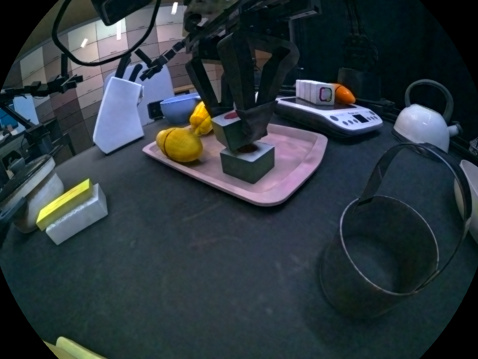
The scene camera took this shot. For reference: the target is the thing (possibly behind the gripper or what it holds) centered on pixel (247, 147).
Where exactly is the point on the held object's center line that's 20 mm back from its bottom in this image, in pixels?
(235, 116)
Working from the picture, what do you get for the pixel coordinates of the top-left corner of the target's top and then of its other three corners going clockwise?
(218, 151), (243, 137), (275, 144), (252, 161)
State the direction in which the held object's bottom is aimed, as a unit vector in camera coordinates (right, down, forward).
[0.25, 0.78, 0.57]
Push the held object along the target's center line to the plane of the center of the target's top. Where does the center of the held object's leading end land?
(241, 145)
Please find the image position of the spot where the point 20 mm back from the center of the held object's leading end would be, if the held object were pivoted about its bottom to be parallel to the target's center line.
(238, 115)
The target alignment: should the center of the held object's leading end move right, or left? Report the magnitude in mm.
right, 4.9 mm
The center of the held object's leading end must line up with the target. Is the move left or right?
right
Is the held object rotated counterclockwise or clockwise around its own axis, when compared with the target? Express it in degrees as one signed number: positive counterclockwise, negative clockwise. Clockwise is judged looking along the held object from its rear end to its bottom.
-25
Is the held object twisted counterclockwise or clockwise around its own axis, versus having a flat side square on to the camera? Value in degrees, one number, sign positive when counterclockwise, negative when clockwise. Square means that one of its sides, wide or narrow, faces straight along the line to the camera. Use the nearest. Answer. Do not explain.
20
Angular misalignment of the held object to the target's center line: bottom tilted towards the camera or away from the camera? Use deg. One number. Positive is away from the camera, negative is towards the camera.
1
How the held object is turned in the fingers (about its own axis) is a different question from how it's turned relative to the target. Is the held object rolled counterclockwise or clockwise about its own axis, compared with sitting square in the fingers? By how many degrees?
clockwise, 7°
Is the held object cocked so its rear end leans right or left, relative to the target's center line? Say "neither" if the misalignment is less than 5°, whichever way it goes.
left
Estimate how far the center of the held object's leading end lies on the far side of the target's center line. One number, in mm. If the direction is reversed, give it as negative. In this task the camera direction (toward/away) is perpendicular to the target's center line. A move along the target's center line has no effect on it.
6.4
